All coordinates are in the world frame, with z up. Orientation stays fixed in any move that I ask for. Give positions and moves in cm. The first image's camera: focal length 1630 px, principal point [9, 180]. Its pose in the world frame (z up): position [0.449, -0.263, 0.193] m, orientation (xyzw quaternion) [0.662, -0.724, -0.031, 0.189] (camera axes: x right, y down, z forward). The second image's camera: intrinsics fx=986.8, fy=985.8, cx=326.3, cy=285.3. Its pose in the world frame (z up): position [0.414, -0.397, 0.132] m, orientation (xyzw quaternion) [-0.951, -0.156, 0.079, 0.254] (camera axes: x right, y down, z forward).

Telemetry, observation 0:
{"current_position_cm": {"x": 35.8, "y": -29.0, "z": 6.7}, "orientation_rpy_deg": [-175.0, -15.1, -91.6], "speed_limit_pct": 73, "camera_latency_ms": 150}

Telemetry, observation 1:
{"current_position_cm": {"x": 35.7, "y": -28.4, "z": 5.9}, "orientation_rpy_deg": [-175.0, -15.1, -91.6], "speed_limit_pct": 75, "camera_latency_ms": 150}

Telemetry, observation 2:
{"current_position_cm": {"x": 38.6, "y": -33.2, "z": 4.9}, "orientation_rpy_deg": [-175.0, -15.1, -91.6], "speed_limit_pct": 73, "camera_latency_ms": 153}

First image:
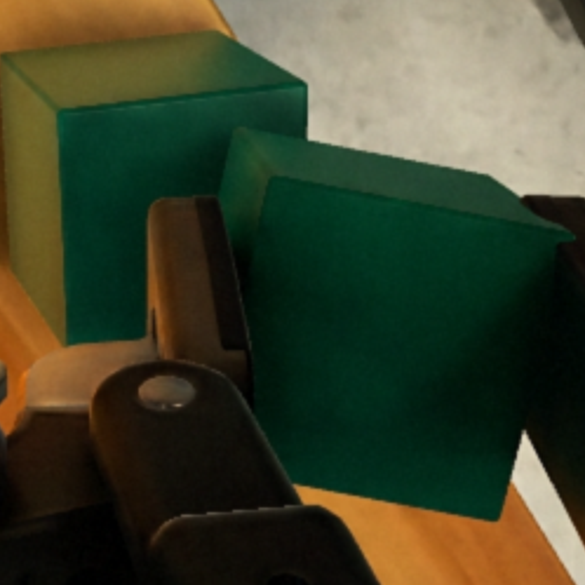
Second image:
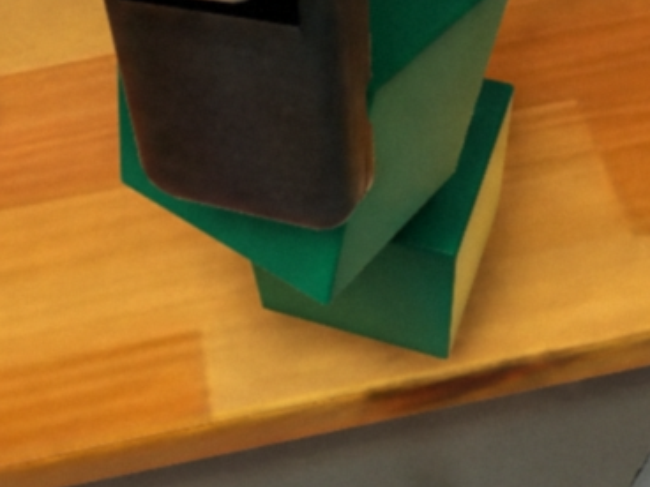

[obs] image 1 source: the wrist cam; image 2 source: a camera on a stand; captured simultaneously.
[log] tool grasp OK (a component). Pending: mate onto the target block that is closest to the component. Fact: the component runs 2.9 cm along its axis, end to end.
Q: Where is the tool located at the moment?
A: {"x": 38.6, "y": -33.2, "z": 4.9}
